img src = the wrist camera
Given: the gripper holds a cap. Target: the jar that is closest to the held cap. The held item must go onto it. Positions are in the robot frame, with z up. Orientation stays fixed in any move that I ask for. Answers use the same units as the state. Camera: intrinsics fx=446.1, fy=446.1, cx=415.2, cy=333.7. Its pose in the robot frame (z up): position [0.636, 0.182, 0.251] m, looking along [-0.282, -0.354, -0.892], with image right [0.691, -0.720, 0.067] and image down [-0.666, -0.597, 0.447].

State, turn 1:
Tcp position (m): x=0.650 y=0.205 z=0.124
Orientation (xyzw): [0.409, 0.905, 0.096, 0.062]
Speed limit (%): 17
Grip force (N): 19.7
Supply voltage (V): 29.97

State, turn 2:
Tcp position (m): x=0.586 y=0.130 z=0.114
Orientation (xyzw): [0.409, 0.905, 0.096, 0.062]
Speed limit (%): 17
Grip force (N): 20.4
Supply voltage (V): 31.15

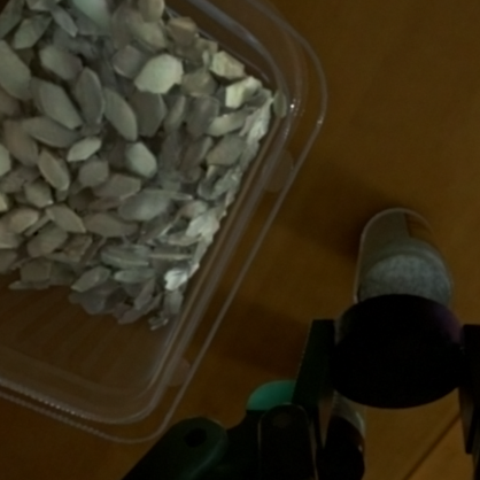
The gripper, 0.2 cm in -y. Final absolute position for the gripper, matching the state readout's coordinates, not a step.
x=0.586 y=0.128 z=0.114
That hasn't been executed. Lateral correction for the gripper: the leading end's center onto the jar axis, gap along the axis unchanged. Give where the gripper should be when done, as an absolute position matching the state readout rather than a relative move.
x=0.589 y=0.127 z=0.114
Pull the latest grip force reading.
20.4 N
